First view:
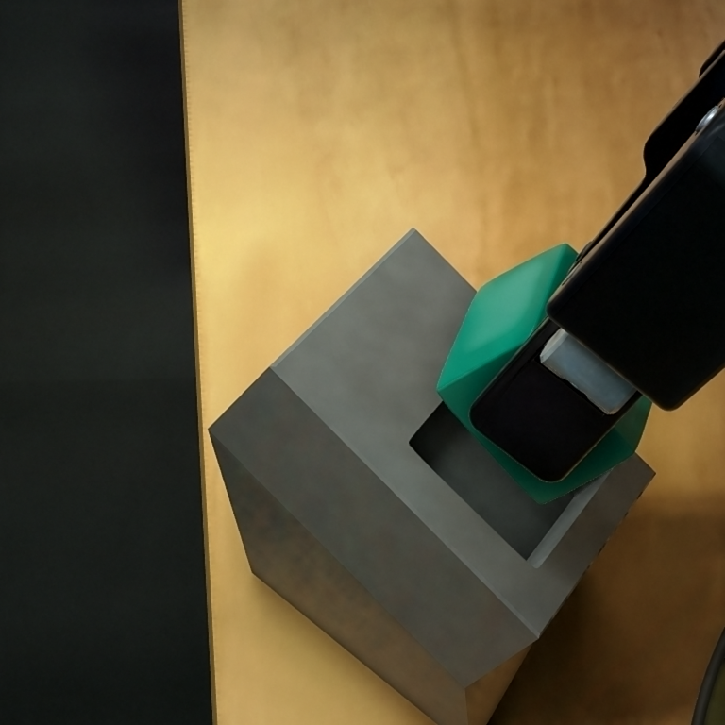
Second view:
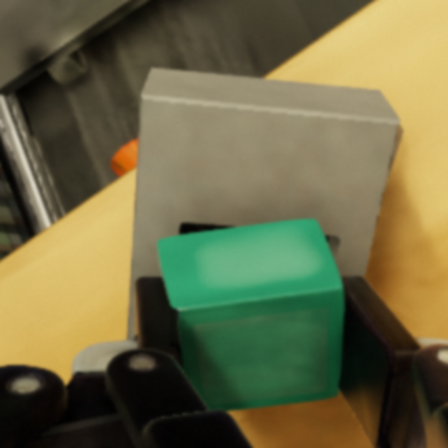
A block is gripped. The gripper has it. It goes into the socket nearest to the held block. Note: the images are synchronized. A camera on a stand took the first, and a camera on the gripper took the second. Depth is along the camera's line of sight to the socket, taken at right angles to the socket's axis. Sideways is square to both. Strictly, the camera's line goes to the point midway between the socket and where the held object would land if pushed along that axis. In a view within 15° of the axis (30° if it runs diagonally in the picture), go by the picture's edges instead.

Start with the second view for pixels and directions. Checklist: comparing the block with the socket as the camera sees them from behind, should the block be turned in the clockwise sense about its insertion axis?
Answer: Yes

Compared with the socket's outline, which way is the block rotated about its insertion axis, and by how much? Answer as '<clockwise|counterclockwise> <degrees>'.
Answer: counterclockwise 10.5
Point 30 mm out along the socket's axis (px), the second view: (253, 361)
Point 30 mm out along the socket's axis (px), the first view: (601, 384)
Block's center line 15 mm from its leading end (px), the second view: (248, 328)
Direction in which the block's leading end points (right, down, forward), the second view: [-0.07, -0.66, 0.75]
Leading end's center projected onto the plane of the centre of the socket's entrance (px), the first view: (469, 428)
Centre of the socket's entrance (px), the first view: (513, 453)
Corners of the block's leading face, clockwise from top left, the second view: (155, 235), (317, 215), (314, 325), (171, 342)
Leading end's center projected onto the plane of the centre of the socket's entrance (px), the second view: (239, 256)
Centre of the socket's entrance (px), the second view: (250, 294)
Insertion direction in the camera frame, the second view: [0.05, -0.47, 0.88]

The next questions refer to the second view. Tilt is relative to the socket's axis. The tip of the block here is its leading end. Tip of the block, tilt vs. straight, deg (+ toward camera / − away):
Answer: 13.3°

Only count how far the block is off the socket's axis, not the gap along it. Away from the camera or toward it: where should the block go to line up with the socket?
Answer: Away from it

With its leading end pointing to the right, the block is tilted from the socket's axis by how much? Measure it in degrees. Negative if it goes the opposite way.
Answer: -6.3

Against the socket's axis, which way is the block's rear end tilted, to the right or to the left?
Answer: Right
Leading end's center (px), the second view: (239, 283)
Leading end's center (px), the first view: (507, 396)
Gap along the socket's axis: 13.9 mm
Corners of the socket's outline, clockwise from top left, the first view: (493, 341), (615, 465), (535, 573), (404, 441)
